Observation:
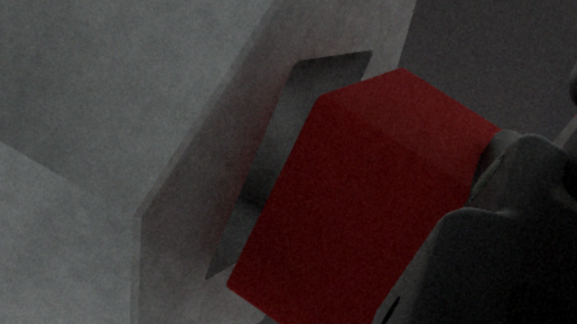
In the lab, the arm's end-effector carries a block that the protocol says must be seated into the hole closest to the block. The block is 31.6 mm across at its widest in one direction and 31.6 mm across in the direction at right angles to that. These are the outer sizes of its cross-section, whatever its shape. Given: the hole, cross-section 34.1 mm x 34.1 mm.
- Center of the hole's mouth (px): (294, 157)
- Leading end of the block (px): (318, 171)
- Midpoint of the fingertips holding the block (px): (480, 289)
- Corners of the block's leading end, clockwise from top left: (317, 94), (404, 65), (318, 228), (222, 289)
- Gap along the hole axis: 5 mm
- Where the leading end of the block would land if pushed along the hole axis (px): (287, 154)

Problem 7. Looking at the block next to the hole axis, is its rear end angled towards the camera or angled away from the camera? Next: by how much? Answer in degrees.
Towards, 1 deg

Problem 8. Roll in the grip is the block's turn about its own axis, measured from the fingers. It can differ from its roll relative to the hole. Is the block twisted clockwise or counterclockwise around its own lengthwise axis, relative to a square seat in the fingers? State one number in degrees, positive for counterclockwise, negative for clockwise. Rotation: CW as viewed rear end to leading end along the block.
9

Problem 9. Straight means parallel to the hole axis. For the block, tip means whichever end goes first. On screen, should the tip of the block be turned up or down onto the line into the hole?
down

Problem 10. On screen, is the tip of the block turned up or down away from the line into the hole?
up

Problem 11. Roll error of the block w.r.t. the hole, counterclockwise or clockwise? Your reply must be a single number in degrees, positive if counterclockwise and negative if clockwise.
5

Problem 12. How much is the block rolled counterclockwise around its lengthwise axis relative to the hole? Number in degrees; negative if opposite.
5

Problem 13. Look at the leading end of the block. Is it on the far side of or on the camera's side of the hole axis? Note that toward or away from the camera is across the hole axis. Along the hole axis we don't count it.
Camera's side

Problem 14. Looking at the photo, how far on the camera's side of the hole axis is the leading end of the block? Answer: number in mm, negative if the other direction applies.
4
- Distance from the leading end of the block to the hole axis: 4 mm
